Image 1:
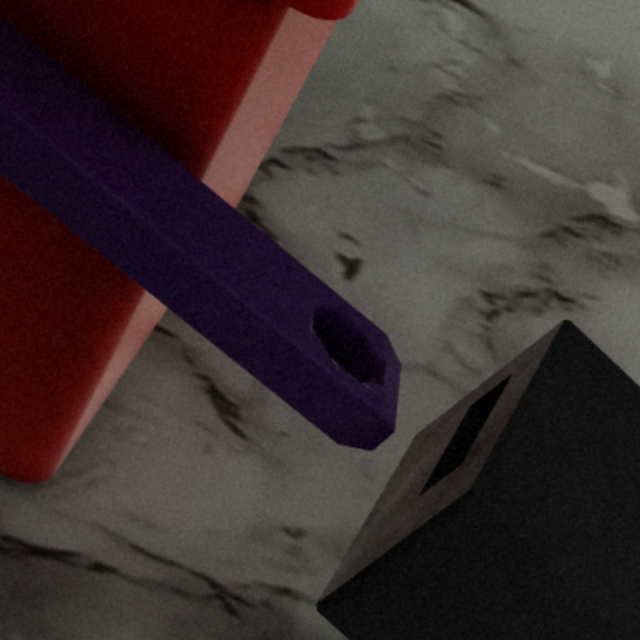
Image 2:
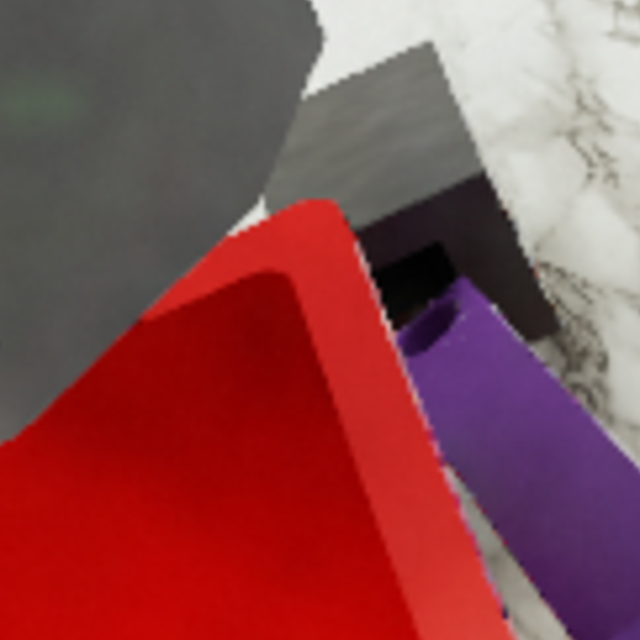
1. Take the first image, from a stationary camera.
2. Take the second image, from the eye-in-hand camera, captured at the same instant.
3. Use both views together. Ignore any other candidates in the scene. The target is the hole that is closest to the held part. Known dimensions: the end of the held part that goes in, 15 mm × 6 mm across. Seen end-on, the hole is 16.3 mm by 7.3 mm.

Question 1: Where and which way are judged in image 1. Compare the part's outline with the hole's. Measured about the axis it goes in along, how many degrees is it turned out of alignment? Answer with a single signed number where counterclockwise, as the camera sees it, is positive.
+15 degrees
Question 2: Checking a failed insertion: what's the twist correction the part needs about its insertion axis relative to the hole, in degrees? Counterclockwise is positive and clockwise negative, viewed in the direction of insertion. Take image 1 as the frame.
-15°
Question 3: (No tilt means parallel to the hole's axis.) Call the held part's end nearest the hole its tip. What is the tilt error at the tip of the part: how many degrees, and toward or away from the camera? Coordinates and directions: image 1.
9° away from the camera
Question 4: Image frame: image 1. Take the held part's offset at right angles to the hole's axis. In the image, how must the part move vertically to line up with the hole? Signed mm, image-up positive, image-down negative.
+4 mm
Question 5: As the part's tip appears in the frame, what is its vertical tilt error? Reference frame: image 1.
Tip tilted up
